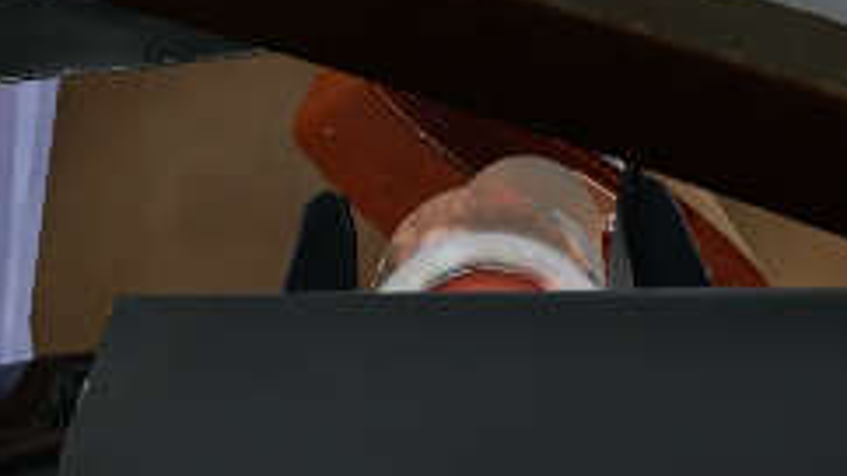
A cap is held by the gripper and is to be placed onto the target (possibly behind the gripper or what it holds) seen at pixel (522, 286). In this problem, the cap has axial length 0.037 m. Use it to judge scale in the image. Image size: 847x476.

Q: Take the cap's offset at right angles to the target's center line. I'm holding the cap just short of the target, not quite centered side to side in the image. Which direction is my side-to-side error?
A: Leftward.

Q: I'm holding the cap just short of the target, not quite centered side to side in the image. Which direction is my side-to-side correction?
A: Rightward.
